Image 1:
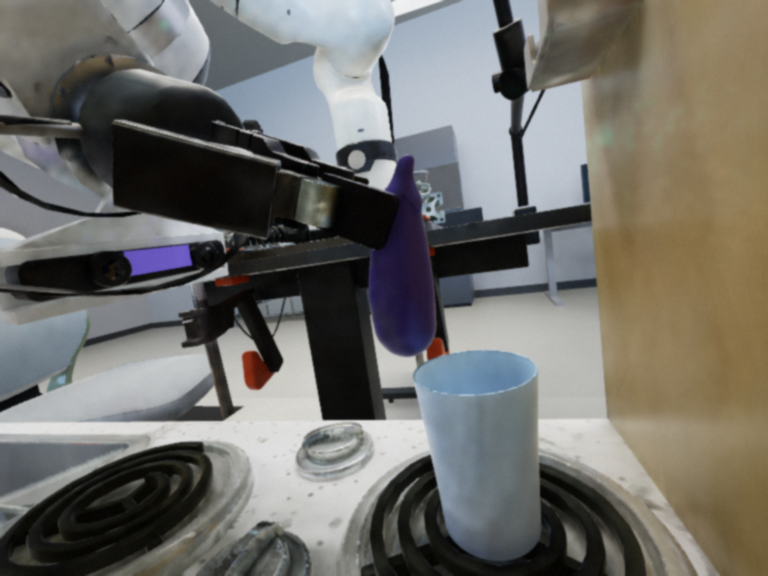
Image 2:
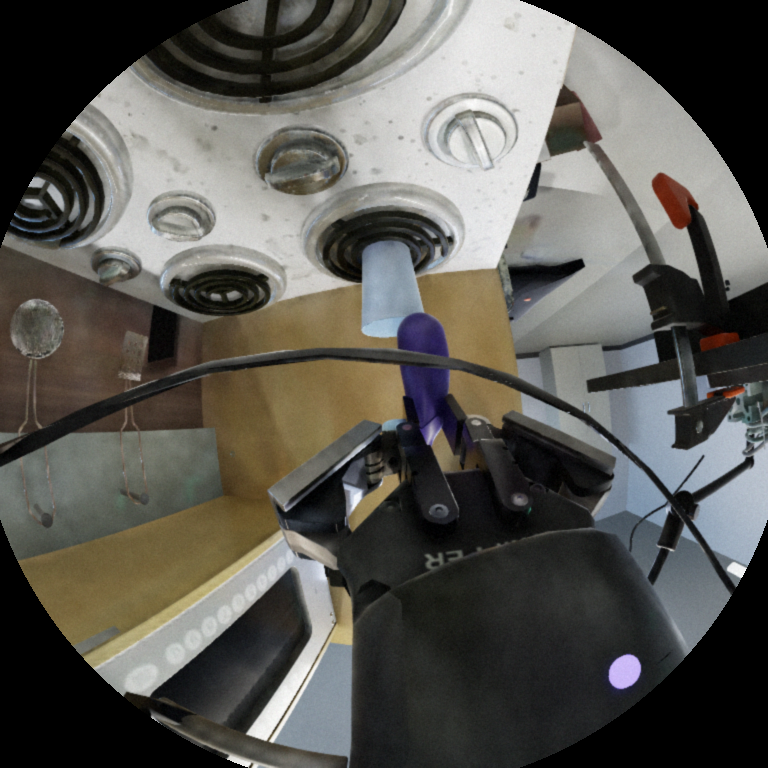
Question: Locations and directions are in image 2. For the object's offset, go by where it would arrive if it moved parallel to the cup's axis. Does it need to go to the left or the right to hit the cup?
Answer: left

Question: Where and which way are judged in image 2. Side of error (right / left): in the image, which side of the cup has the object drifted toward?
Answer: Right

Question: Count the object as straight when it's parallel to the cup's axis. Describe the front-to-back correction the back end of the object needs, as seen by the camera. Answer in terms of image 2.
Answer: Leaning toward the camera

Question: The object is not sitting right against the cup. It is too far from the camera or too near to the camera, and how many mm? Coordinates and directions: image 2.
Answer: Too near to the camera, by 31 mm.

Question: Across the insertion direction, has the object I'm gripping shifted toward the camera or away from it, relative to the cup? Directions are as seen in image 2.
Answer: It has shifted toward the camera.
